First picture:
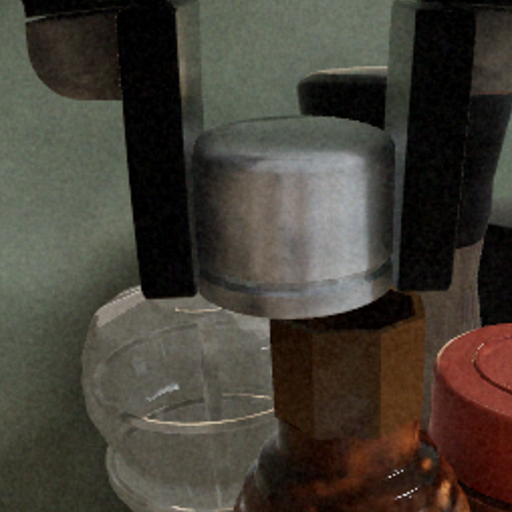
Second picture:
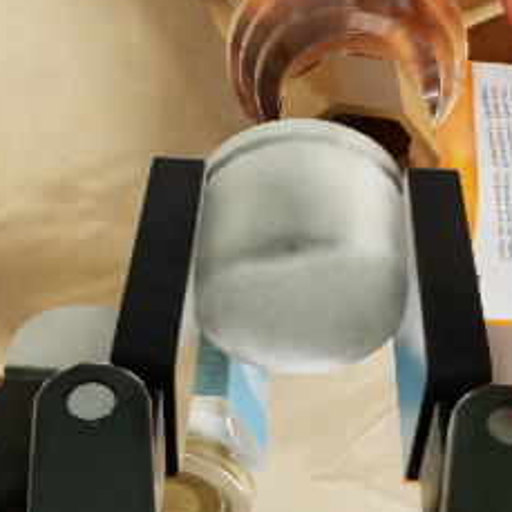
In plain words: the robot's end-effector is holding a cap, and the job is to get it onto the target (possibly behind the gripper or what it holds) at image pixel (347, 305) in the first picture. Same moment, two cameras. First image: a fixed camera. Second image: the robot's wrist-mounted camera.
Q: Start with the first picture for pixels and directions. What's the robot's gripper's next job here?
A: Tilt the cap's back end 7° to the far side, pivoting on its leading end. Shift the cap 7.8 mm right and 1.5 mm to the far side. Then slide it straight on.
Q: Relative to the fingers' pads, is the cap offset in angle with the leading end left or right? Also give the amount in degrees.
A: 0°
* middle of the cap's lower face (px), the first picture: (294, 271)
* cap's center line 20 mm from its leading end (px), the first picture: (293, 135)
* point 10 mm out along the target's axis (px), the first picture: (348, 240)
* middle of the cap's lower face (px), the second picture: (300, 203)
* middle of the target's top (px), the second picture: (356, 176)
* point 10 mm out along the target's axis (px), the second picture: (359, 215)
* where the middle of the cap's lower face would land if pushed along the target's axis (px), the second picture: (301, 180)
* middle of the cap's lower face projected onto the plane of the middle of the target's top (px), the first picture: (295, 309)
